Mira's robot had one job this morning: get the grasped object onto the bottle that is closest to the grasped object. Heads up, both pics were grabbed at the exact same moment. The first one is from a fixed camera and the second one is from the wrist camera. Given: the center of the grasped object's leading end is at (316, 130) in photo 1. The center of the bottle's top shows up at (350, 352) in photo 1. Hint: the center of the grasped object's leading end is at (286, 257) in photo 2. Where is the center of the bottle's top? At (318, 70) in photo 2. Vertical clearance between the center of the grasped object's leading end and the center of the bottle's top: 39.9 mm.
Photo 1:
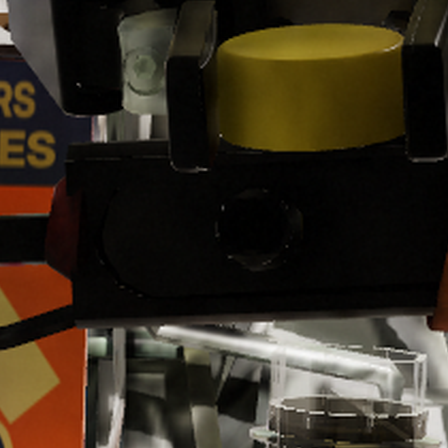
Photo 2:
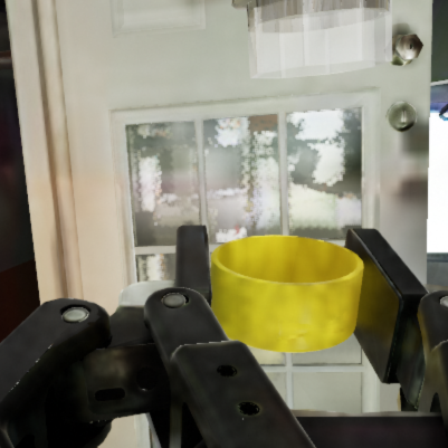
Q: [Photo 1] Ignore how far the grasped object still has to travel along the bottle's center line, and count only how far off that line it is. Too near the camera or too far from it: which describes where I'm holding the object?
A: Too near the camera.

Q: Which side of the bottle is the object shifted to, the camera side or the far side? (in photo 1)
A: The camera side, 3.1 mm.

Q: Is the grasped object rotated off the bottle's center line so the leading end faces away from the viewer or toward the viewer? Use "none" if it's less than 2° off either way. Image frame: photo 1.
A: Away

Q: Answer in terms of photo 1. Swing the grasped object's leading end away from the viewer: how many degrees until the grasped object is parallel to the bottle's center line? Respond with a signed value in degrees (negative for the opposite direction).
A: -9

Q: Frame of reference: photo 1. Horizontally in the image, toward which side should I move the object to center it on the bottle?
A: The right.

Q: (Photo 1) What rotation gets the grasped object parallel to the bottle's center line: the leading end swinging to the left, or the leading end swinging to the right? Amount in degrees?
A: 5° left

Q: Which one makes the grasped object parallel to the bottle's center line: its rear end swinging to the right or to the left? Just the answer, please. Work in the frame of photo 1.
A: Right
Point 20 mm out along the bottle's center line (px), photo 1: (354, 242)
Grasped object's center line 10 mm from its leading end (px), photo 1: (313, 75)
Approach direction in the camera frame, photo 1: [-0.04, 0.99, 0.10]
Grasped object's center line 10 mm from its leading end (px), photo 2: (282, 297)
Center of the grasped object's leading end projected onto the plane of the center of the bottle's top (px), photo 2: (280, 75)
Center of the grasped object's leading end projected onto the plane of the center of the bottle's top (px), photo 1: (307, 352)

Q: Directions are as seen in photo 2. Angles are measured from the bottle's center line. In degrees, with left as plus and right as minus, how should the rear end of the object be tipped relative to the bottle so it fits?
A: -6°

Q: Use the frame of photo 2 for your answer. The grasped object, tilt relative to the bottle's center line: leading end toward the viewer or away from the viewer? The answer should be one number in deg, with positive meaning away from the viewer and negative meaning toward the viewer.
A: -9

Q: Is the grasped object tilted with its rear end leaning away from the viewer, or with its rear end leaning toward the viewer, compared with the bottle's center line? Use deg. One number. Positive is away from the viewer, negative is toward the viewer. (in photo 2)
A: 9
